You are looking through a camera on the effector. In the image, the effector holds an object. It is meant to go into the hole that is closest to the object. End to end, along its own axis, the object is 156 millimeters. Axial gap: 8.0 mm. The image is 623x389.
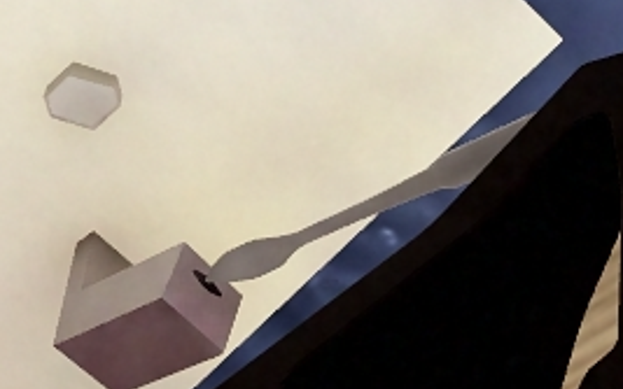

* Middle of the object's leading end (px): (206, 281)
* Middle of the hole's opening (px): (207, 283)
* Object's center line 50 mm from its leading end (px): (446, 170)
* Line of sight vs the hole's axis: 49 deg
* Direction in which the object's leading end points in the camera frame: [-0.80, 0.43, 0.41]
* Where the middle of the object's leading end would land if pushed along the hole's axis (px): (172, 295)
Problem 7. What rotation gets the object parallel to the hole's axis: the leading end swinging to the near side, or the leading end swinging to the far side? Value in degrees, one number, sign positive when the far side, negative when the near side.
-1
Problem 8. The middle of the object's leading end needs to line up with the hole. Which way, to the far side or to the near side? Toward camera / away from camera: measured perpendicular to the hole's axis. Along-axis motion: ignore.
Far side
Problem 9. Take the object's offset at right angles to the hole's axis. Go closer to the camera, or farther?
Farther.
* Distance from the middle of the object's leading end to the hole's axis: 9 mm
